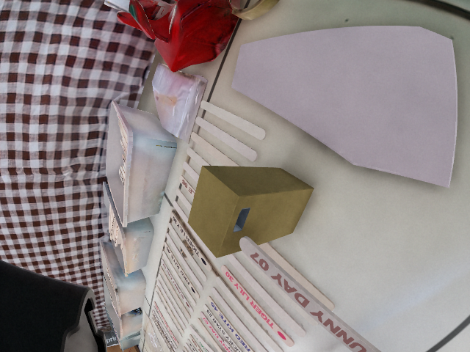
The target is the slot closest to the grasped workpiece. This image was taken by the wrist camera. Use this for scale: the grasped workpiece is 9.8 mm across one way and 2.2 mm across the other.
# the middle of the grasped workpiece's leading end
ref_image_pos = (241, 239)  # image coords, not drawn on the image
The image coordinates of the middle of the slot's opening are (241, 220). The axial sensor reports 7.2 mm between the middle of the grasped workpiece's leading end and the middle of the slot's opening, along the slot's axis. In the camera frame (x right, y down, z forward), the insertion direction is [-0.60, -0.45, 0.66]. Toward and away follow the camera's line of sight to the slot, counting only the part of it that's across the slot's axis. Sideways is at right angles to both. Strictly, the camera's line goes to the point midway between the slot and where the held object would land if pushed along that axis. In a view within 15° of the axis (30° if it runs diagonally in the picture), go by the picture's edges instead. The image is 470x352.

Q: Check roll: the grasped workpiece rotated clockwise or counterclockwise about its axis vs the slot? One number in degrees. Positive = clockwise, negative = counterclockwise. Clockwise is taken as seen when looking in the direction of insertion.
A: -12

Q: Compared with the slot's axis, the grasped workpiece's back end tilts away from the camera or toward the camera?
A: Away
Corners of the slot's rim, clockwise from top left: (241, 209), (250, 208), (241, 229), (232, 231)
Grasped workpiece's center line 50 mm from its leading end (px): (316, 310)
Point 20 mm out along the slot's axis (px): (267, 244)
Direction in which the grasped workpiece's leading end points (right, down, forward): [-0.62, -0.48, 0.62]
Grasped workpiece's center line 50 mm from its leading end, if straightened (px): (316, 310)
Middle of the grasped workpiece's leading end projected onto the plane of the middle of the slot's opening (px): (232, 231)
